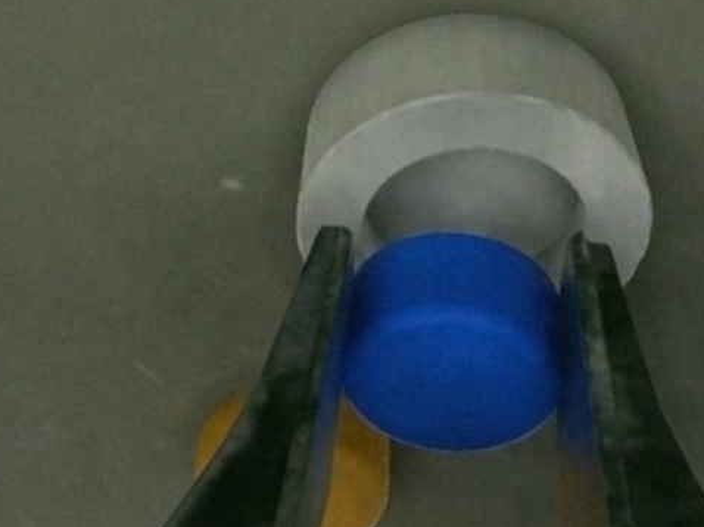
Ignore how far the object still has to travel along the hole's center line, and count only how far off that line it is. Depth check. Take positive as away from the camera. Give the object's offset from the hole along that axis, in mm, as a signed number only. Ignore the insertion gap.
+4
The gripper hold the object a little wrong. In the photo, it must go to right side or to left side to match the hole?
Right side
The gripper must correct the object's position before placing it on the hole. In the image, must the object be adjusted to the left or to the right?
To the right
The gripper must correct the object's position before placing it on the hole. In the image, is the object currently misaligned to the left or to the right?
To the left
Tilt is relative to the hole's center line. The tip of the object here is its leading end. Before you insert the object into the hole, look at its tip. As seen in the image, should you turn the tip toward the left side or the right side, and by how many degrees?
The left side, 4 degrees
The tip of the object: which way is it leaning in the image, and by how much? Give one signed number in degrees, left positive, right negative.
-4°
